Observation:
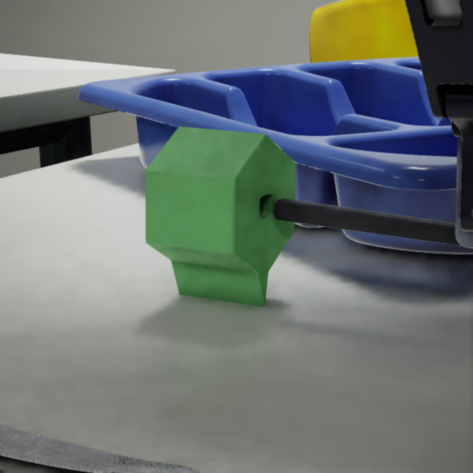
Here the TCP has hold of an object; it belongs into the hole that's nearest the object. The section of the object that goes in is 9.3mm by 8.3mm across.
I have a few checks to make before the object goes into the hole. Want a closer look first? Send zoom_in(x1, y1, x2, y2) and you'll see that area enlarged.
zoom_in(250, 140, 390, 280)
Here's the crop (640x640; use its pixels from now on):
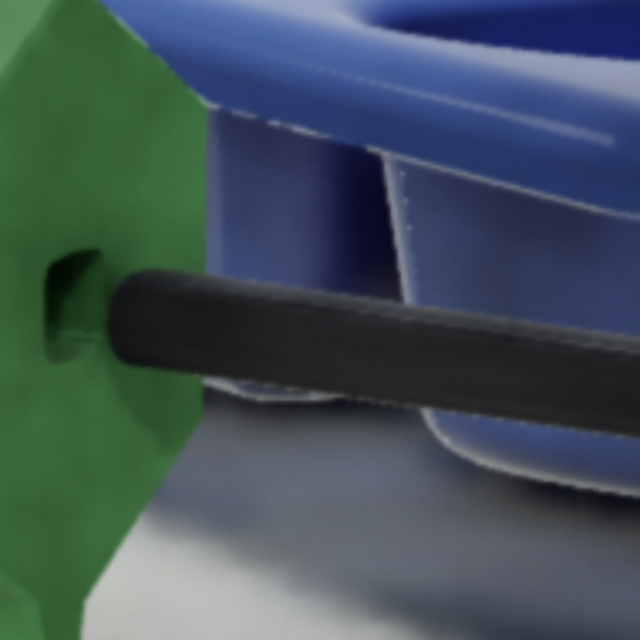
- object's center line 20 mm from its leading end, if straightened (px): (336, 336)
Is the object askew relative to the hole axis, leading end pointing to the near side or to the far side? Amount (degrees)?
near side, 1°
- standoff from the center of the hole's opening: 2.2 mm
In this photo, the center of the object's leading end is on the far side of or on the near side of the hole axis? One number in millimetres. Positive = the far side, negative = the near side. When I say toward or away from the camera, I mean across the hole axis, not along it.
4.9
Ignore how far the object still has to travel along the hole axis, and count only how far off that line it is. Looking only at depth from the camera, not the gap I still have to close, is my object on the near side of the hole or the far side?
It's on the far side.
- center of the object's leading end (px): (123, 312)
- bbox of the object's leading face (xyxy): [98, 268, 149, 357]
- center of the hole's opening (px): (73, 306)
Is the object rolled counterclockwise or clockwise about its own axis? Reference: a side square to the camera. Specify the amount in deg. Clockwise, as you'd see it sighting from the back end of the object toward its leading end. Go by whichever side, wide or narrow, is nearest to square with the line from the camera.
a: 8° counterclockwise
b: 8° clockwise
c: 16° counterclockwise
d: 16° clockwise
a
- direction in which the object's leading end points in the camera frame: [-0.87, -0.15, 0.47]
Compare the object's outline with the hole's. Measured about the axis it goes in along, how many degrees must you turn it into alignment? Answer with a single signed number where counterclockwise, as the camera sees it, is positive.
+6 degrees
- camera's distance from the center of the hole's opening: 56.2 cm
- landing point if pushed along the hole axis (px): (101, 310)
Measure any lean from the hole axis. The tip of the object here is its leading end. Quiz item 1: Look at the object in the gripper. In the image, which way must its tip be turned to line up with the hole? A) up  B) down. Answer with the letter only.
B
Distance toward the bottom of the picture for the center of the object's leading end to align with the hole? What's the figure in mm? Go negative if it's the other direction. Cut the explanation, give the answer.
-0.1
